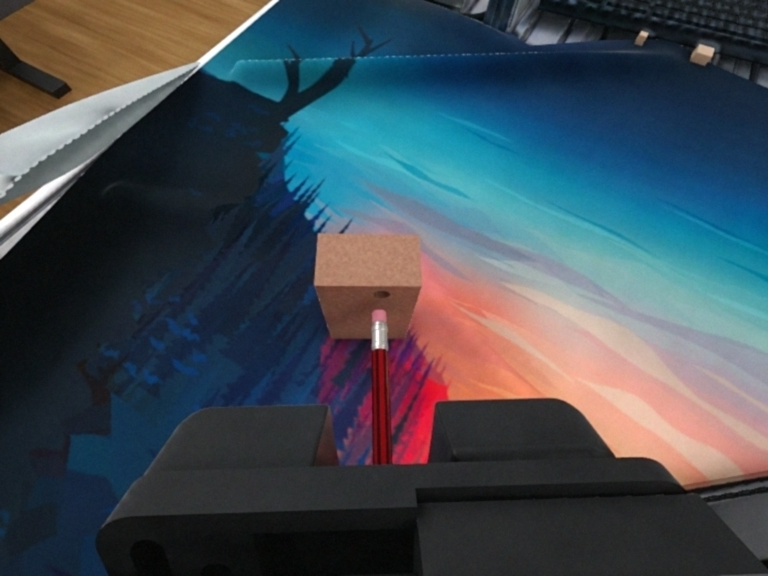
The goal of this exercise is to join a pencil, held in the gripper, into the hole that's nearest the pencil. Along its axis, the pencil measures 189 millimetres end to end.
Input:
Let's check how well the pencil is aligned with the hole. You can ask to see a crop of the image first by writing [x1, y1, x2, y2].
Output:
[310, 270, 420, 380]
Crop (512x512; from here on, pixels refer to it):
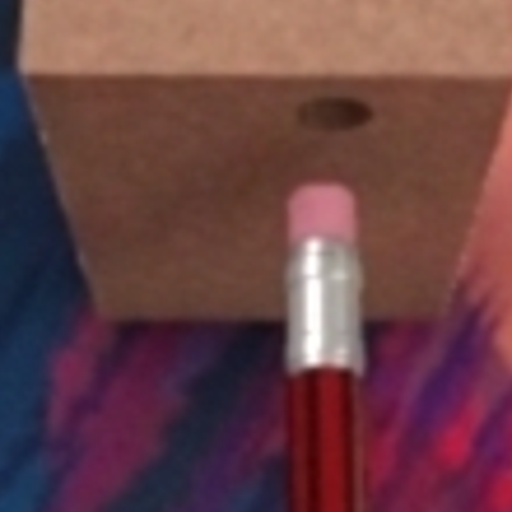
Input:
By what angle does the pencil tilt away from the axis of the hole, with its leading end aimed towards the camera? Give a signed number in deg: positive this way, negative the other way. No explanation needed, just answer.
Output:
-7
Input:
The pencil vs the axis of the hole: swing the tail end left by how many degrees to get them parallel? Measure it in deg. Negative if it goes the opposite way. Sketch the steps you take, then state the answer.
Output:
Leading end at (321, 195)
30 mm back along its center line: (327, 450)
If it were straight, that would be at (323, 460)
The difference has a component of 4.2 px right
At about 9.54 px/mm, that's 4.2 / 9.54 = 0.4 mm
Its tail end leans asin(0.4 / 30) = 1° that way, so its leading end points left
Answer: +1
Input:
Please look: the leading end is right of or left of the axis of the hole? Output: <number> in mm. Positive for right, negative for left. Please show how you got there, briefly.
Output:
Leading end at (321, 195), hole at (332, 114)
Gap along the axis ≈ 7.9 mm
Pushed straight in, it lands at (321, 131)
Its miss has a component of 11.8 px left
Scale that way ≈ 8.77 px/mm
Offset = 11.8 / 8.77 = 1.3 mm
Answer: -1.3
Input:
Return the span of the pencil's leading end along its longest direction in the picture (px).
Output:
63 px
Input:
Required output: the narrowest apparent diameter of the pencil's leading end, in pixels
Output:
30 px
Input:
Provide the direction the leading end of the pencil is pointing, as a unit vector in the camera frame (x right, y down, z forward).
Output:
[-0.03, -0.85, 0.53]
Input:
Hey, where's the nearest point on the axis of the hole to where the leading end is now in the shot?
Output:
(333, 179)
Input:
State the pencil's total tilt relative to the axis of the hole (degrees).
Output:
7°
